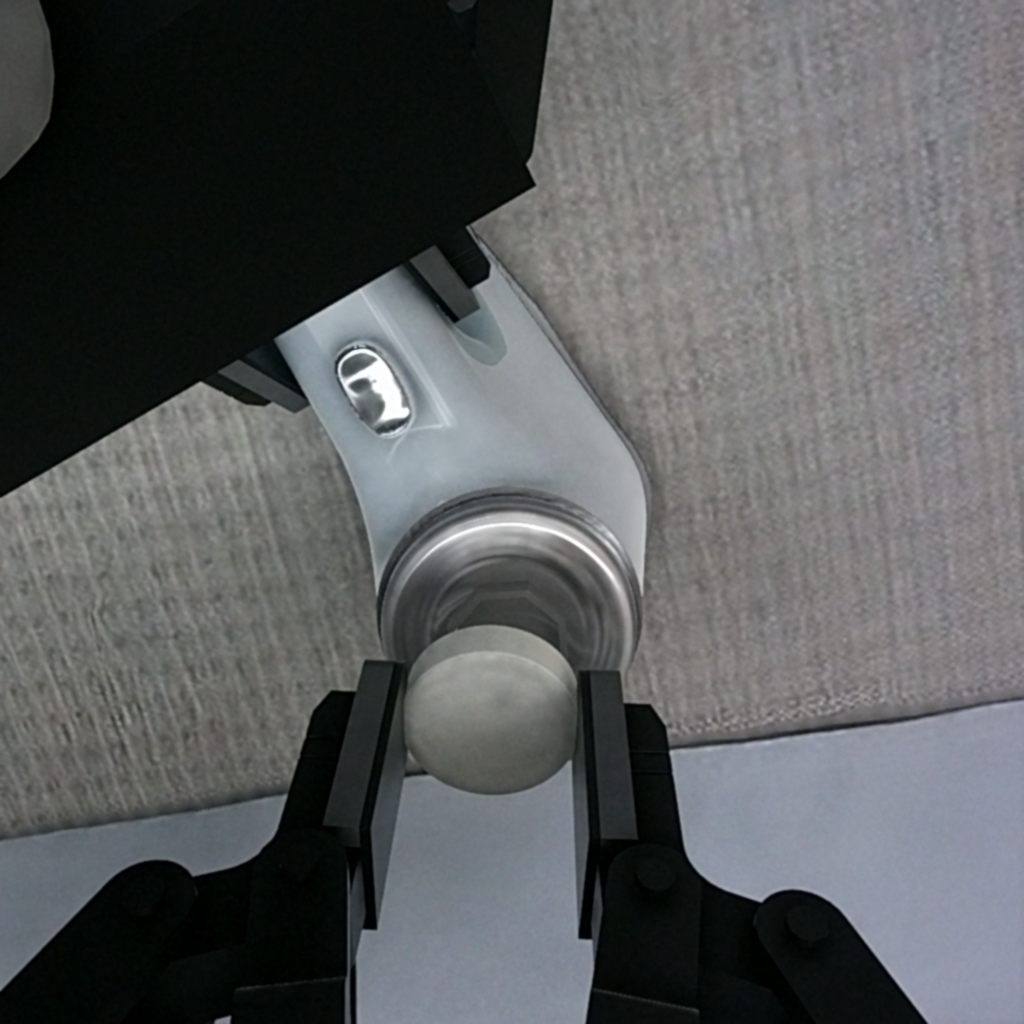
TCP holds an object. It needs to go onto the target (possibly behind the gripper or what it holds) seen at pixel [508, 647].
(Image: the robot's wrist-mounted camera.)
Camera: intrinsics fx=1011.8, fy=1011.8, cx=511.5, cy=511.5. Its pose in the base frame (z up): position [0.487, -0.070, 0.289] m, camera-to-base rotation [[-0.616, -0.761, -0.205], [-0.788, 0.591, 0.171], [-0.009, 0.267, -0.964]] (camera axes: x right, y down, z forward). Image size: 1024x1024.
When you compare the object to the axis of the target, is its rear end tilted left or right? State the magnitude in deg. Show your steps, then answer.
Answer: Leading end at [492, 697]
10 mm back along its center line: [489, 735]
If it were straight, that would be at [490, 724]
The difference has a component of 1.0 px left
At about 6.04 px/mm, that's 1.0 / 6.04 = 0.2 mm
Its rear end leans asin(0.2 / 10) = 1° that way, so its leading end points right
Final answer: left, 1°
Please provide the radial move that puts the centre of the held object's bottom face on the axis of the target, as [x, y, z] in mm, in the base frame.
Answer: [-1.5, -1.9, 0.0]
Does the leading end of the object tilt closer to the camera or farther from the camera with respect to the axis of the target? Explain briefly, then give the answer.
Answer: If it were straight, the object would be seen about 26° from end-on
It's seen about 37° from end-on
Its rear end leans 37 - 26 = 11° farther from the camera, so its leading end points closer to the camera
Final answer: closer
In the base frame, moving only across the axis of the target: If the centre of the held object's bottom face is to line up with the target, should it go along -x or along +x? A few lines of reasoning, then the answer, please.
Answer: Move right ≈ 2.5 mm, along [-0.65, -0.76, 0.00]
Move farther from the camera ≈ -0.1 mm, along [-0.76, 0.65, 0.00]
x: 2.5 × -0.65 + -0.1 × -0.76 = -1.5 mm
Final answer: -x
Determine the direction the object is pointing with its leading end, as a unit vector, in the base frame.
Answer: [0.14, -0.14, -0.98]
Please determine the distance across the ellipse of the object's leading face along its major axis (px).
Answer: 173 px
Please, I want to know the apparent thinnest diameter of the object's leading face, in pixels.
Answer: 139 px
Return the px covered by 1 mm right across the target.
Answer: 5.1
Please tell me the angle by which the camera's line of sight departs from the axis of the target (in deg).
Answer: 23°
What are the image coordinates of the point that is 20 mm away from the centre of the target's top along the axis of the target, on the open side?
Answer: [506, 691]
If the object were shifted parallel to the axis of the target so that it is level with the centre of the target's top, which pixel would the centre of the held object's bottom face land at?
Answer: [495, 647]
